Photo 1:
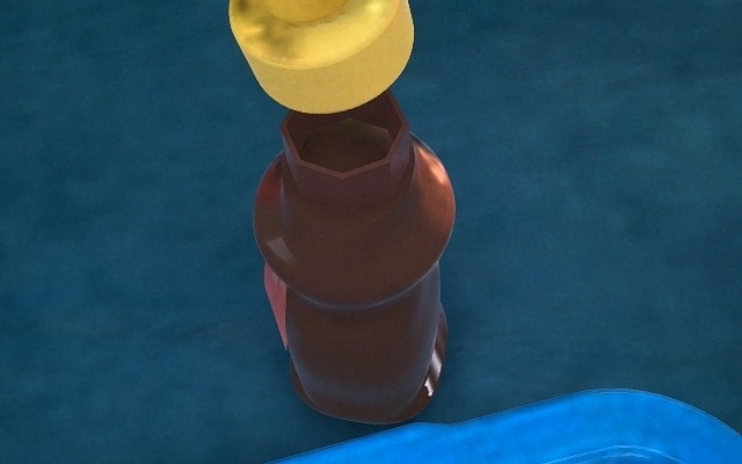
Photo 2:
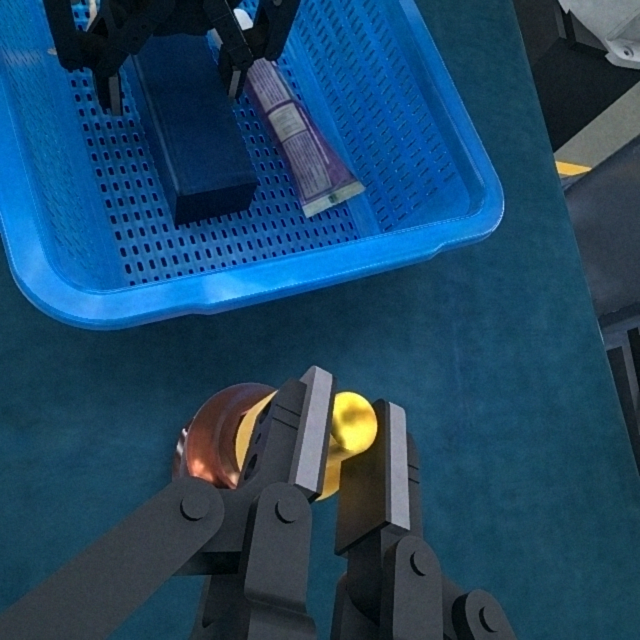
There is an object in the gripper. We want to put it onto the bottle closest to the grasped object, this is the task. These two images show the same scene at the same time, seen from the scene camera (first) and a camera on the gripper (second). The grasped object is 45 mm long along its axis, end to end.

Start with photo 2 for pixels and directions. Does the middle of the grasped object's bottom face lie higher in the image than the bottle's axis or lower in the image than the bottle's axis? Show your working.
Leading end at (285, 448), bottle at (268, 438)
Gap along the axis ≈ 19.4 mm
Pushed straight on, it lands at (272, 453)
Its miss has a component of 15.2 px down in the image
Scale that way ≈ 2.78 px/mm
Offset = 15.2 / 2.78 = 5.5 mm
=> Lower
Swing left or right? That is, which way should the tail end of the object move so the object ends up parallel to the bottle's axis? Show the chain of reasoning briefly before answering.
Leading end at (285, 448)
30 mm back along its center line: (326, 432)
If it were straight, that would be at (311, 439)
The difference has a component of 15.0 px right
At about 3.37 px/mm, that's 15.0 / 3.37 = 4.5 mm
Its tail end leans asin(4.5 / 30) = 9° that way, so its leading end points left
=> Left
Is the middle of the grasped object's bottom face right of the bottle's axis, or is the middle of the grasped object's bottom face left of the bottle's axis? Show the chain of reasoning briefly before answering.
Leading end at (285, 448), bottle at (268, 438)
Gap along the axis ≈ 19.4 mm
Pushed straight on, it lands at (272, 453)
Its miss has a component of 4.5 px right
Scale that way ≈ 2.65 px/mm
Offset = 4.5 / 2.65 = 1.7 mm
=> Right
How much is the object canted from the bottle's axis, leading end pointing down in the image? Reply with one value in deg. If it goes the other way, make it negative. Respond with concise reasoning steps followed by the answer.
Leading end at (285, 448)
30 mm back along its center line: (326, 432)
If it were straight, that would be at (311, 439)
The difference has a component of 8.3 px up in the image
At about 3.61 px/mm, that's 8.3 / 3.61 = 2.3 mm
Its tail end leans asin(2.3 / 30) = 4° that way, so its leading end points down in the image
=> 4
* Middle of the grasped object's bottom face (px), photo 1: (333, 48)
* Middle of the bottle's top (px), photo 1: (344, 124)
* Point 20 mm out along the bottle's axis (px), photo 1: (338, 66)
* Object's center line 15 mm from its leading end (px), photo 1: (316, 1)
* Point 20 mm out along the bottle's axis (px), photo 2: (281, 431)
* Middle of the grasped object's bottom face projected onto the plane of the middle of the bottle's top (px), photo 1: (340, 105)
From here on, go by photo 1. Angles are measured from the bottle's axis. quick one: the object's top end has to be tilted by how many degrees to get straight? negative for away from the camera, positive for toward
-2°
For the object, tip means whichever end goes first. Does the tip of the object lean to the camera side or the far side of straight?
It leans to the far side, by 2°.
